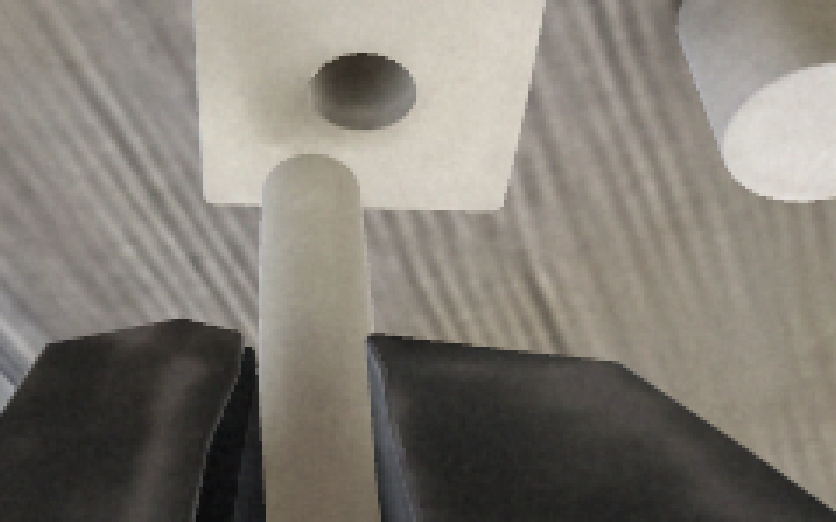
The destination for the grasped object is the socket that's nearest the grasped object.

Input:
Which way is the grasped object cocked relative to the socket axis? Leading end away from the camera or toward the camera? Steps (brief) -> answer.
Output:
If it were straight, the grasped object would be seen about 48° from end-on
It's seen about 37° from end-on
Its back end leans 48 - 37 = 11° toward the camera, so its leading end points away from the camera
Answer: Away
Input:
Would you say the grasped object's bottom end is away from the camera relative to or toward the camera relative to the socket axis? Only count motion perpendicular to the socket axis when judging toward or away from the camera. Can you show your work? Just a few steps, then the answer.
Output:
Leading end at (310, 191), socket at (362, 93)
Gap along the axis ≈ 6.6 mm
Pushed straight in, it lands at (310, 136)
Its miss has a component of 41.7 px away from the camera
Scale that way ≈ 7.98 px/mm
Offset = 41.7 / 7.98 = 5.2 mm
Answer: Away
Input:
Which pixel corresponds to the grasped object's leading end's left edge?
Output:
(261, 193)
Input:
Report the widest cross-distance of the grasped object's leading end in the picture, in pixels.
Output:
99
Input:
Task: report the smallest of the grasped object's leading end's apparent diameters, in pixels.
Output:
79
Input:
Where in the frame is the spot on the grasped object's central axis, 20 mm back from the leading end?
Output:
(317, 354)
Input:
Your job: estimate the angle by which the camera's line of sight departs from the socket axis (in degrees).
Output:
43
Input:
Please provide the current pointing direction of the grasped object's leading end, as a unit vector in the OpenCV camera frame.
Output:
[0.06, -0.51, 0.86]
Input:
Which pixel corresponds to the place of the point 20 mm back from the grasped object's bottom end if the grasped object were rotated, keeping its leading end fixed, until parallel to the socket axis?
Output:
(314, 389)
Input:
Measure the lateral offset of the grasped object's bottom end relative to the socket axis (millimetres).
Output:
7.1
